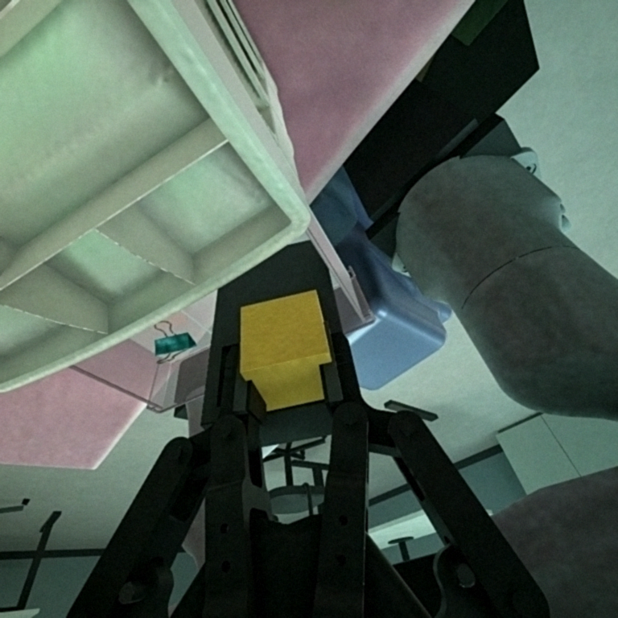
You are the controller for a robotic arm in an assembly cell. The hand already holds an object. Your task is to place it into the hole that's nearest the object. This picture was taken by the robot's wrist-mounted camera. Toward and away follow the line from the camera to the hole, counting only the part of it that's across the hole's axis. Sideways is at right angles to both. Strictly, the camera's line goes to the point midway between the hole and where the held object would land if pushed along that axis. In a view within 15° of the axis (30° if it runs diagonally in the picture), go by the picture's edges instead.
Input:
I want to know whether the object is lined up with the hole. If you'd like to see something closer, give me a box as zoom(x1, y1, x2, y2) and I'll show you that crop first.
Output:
zoom(170, 220, 460, 510)
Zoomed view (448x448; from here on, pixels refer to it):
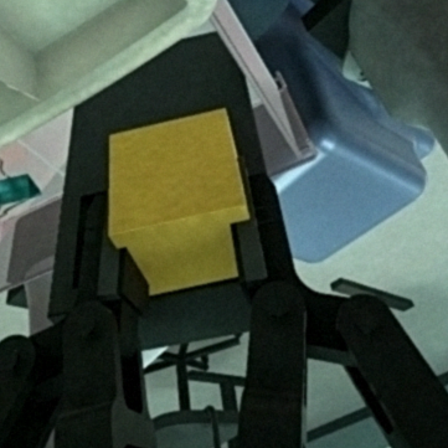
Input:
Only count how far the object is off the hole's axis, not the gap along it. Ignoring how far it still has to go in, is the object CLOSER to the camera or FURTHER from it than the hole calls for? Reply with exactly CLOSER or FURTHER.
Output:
CLOSER
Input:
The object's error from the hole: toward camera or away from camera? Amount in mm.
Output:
Toward camera, 16.8 mm.
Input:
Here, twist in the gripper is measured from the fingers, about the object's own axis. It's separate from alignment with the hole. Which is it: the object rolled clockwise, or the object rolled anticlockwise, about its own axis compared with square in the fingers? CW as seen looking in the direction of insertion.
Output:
Anticlockwise
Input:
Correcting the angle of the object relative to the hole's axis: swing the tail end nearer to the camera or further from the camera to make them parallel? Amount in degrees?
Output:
0°
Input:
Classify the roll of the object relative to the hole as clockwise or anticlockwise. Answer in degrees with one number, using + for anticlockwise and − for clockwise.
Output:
2
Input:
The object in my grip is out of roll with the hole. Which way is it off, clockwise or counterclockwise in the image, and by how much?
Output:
Counterclockwise, by 2°.
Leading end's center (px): [198, 233]
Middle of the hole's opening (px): [128, 229]
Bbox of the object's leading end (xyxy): [143, 179, 263, 296]
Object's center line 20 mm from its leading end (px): [184, 198]
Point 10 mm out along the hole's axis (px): [119, 212]
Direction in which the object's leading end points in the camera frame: [0.19, 0.65, 0.73]
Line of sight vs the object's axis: 33°
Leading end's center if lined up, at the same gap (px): [126, 225]
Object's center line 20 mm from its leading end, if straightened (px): [184, 198]
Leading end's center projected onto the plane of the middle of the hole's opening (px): [200, 237]
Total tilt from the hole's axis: 0°
